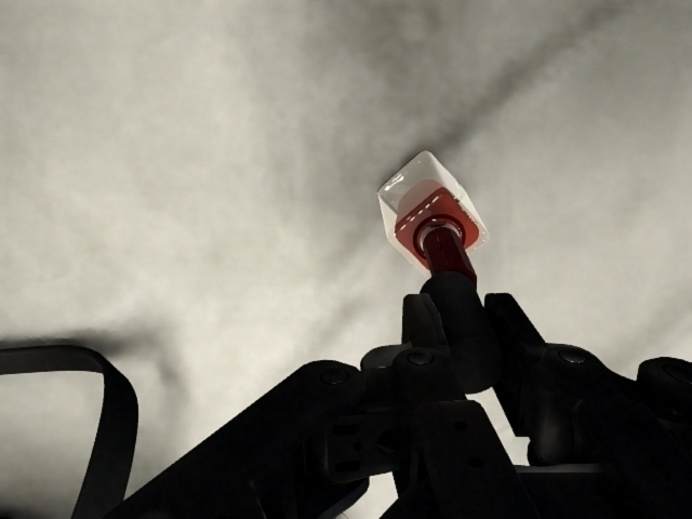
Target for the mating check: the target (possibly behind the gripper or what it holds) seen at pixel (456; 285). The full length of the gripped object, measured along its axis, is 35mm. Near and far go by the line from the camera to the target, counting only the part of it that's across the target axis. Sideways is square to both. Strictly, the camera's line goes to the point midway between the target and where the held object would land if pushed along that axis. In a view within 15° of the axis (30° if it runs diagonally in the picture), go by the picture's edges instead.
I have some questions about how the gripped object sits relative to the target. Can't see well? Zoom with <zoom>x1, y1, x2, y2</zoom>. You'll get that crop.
<zoom>340, 210, 530, 400</zoom>
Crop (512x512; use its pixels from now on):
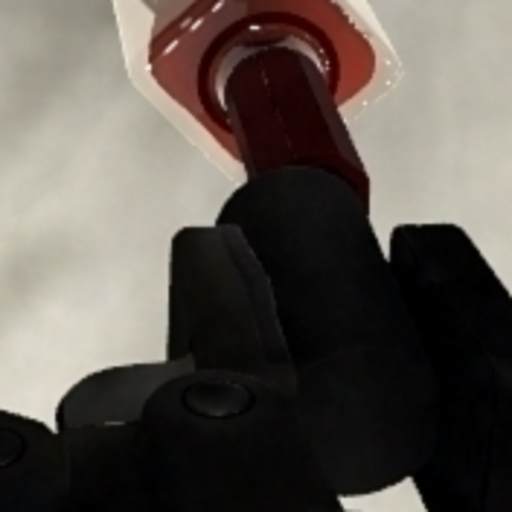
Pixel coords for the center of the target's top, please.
[315, 202]
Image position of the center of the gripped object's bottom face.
[289, 233]
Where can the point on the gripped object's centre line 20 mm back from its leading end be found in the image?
[324, 336]
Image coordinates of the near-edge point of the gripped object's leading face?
[266, 170]
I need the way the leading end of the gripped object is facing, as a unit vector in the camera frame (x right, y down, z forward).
[-0.02, -0.45, 0.89]
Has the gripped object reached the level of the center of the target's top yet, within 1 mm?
No
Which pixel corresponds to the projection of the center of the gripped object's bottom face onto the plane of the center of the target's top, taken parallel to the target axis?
[283, 213]
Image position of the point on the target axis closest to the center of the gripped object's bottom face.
[323, 222]
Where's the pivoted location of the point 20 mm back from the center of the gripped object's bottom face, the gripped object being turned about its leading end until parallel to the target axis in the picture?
[325, 338]
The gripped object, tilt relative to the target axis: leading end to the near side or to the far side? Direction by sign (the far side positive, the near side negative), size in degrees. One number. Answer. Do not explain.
+1
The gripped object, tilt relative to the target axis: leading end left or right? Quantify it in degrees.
0 deg
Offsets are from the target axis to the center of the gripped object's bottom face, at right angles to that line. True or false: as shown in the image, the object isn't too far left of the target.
False
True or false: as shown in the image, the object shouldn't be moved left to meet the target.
True
